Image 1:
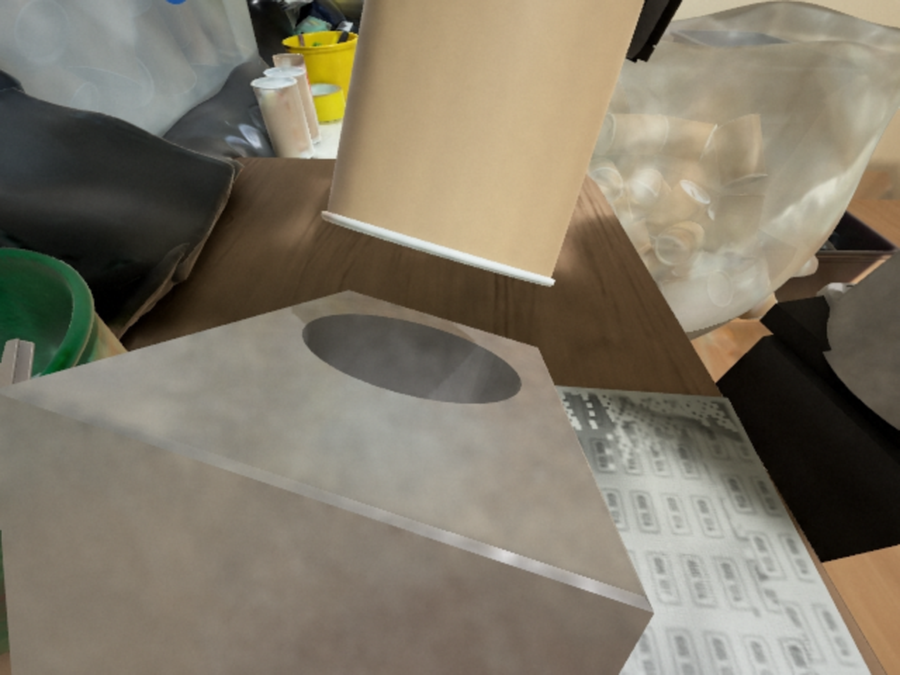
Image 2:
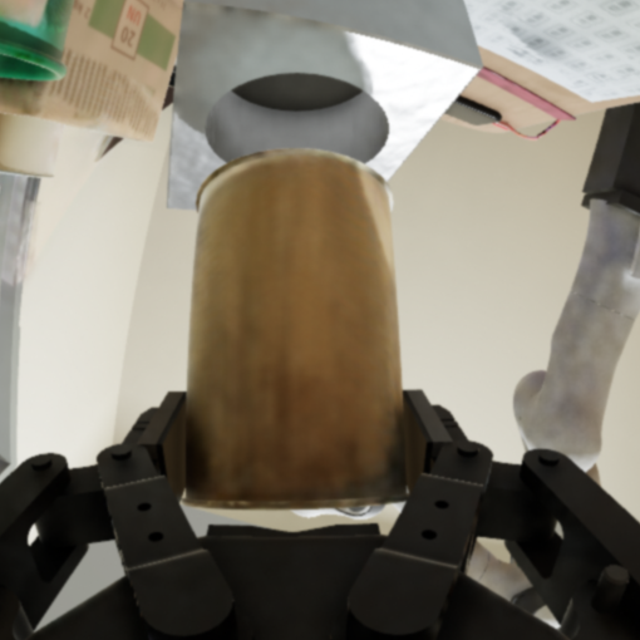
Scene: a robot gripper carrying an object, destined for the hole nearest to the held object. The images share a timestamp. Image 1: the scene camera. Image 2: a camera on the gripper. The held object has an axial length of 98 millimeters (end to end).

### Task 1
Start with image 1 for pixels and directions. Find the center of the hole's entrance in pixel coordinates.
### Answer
(417, 350)
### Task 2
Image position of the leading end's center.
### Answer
(440, 253)
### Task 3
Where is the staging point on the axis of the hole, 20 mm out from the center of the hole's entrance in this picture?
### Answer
(433, 288)
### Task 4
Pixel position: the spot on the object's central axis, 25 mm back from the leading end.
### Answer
(465, 163)
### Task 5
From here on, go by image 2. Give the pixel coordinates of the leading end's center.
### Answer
(294, 204)
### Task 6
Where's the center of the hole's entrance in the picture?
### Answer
(297, 134)
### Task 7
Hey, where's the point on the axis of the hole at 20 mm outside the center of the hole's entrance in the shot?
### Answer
(297, 178)
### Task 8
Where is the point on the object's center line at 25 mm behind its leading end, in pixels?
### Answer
(295, 270)
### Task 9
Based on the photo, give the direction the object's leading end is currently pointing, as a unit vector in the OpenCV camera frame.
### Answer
[-0.03, -0.98, 0.21]
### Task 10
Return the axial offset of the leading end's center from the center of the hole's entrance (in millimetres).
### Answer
30.3
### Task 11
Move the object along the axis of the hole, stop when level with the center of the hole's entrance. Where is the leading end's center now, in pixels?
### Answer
(295, 134)
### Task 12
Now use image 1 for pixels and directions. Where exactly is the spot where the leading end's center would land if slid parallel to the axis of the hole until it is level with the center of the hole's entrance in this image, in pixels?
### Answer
(414, 349)
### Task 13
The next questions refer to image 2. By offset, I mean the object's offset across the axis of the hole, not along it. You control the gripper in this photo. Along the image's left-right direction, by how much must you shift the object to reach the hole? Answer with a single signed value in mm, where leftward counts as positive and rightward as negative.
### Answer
-0.8 mm
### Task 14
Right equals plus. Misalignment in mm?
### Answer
-0.8 mm
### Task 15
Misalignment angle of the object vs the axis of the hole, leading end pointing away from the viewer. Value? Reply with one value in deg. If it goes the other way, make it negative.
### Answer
+1.3
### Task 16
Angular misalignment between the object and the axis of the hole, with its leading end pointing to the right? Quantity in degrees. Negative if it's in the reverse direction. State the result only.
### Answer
-0.7
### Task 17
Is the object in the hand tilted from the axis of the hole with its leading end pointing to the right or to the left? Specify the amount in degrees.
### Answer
0.7° left
